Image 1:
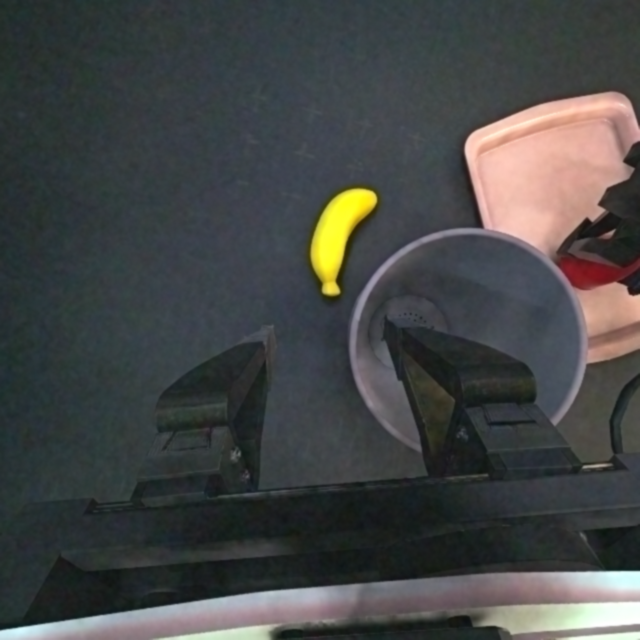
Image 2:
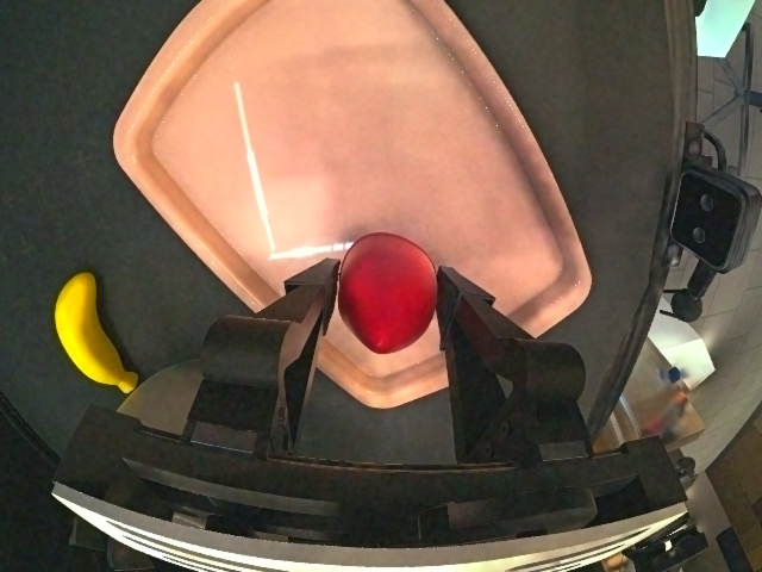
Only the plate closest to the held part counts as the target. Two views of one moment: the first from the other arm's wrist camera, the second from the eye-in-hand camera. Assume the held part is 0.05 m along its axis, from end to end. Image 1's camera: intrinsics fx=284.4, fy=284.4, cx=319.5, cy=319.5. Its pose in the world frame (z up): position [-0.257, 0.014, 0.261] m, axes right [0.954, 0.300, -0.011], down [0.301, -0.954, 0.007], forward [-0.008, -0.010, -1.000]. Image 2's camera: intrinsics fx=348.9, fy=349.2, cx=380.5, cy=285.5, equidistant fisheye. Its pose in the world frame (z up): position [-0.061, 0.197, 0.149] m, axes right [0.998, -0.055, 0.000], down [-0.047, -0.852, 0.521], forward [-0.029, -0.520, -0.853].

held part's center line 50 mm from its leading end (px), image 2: [389, 345]
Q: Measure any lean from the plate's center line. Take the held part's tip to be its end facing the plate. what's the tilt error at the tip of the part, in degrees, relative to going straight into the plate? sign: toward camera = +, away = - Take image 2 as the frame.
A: -6.6°
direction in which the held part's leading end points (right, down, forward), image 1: [-0.04, 0.10, 0.99]
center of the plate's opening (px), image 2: [366, 206]
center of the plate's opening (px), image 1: [579, 230]
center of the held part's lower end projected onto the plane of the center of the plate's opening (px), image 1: [575, 266]
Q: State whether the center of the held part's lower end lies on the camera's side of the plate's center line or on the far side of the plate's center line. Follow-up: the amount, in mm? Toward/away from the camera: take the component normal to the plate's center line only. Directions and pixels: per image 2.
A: far side, 30.2 mm
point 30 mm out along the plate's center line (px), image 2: [362, 235]
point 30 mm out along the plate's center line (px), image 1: [615, 217]
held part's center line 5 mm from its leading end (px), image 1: [587, 263]
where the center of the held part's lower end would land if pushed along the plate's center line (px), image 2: [385, 272]
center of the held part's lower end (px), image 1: [581, 265]
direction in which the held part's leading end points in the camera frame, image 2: [-0.01, -0.42, 0.91]
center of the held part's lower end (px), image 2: [385, 279]
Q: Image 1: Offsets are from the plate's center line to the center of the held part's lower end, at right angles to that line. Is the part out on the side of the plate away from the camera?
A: No
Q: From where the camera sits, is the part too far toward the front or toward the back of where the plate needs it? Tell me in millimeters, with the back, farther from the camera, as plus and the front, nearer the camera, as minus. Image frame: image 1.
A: -11.4 mm
